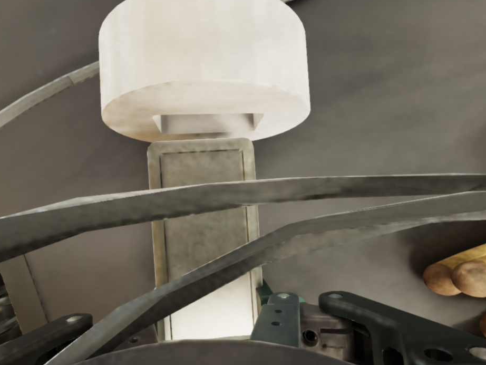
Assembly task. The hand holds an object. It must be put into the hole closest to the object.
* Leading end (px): (201, 144)
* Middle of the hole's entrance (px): (208, 124)
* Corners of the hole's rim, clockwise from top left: (150, 115), (266, 111), (253, 131), (161, 134)
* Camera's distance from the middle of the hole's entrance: 14.8 cm
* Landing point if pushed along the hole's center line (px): (200, 127)
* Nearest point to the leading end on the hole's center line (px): (209, 141)
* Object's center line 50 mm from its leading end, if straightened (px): (206, 241)
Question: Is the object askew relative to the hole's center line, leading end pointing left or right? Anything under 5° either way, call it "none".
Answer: none
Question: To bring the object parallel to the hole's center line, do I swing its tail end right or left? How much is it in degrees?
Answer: Left, 1°
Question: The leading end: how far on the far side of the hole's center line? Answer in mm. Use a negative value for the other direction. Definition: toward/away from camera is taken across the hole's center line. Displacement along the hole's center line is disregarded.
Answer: +5
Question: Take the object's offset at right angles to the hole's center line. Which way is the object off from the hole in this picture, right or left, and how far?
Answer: Left, 5 mm
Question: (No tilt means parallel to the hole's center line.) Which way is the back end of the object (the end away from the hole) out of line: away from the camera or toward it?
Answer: Away from the camera
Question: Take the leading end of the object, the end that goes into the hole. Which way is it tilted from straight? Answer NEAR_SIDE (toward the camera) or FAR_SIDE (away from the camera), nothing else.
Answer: NEAR_SIDE
